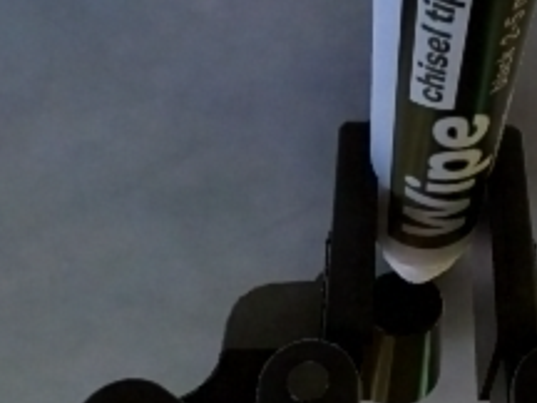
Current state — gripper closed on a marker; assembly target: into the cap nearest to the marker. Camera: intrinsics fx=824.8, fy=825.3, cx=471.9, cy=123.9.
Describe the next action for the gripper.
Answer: Tilt the marker's back end 17° farther from the camera, pivoting on its leading end. Move the marker 2 mm left. Then slide it straight in.
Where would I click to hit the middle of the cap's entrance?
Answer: [403, 301]
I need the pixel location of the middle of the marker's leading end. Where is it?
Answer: [417, 263]
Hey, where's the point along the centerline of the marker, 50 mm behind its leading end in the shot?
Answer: [438, 117]
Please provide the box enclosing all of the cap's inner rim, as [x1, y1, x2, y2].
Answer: [366, 273, 439, 332]
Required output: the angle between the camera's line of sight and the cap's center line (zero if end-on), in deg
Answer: 38°
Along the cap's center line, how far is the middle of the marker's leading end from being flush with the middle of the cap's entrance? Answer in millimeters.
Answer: 12 mm
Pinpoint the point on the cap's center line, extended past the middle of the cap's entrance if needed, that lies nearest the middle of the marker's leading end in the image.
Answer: [407, 260]
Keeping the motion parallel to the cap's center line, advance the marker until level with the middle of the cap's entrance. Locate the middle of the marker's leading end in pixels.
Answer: [412, 304]
